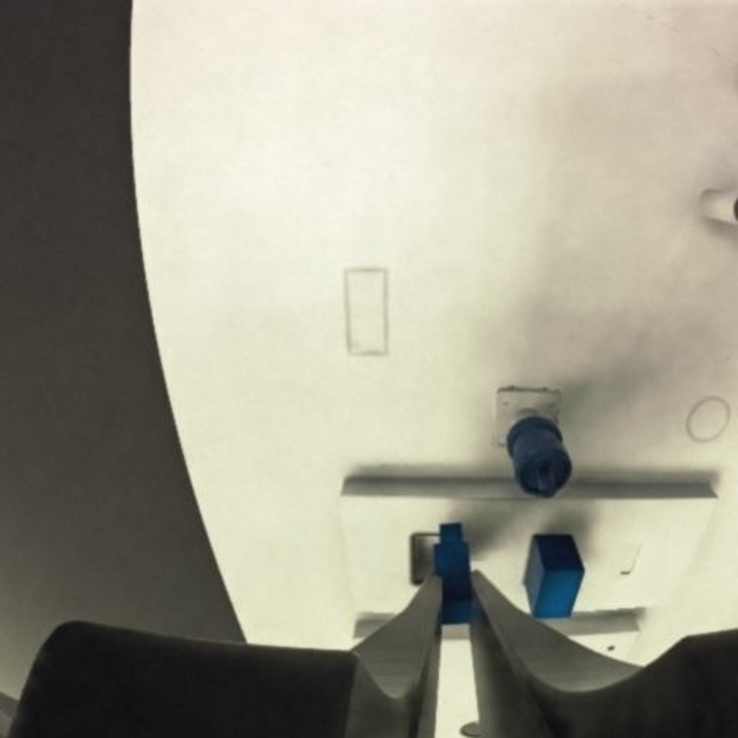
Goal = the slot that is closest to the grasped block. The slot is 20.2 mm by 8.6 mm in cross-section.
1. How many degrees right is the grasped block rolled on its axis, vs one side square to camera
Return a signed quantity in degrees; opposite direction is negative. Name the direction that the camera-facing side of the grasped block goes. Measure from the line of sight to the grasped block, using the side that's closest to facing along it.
-3
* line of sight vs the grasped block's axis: 42°
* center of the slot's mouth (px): [429, 561]
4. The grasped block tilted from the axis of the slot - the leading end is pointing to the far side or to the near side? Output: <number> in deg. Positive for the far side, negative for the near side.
1
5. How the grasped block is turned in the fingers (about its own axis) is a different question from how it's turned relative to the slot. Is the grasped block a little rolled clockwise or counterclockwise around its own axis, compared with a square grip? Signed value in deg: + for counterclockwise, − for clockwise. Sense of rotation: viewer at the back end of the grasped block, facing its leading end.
6
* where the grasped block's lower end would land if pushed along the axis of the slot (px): [453, 545]
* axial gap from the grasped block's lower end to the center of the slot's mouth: 0.3 mm
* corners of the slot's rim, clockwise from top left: [414, 536], [444, 536], [442, 583], [415, 583]
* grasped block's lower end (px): [453, 546]
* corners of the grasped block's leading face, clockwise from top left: [439, 523], [461, 521], [466, 566], [445, 568]
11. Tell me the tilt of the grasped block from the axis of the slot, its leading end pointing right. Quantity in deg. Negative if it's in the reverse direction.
1
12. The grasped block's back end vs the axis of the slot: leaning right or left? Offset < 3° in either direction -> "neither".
neither
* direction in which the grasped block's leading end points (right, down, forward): [0.01, -0.54, 0.84]
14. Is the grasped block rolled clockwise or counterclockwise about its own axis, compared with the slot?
counterclockwise
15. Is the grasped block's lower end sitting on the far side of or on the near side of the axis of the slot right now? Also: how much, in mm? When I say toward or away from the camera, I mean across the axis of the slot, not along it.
6.3 mm to the near side
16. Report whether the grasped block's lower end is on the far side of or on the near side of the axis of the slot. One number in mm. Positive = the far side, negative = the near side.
-6.3
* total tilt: 1°
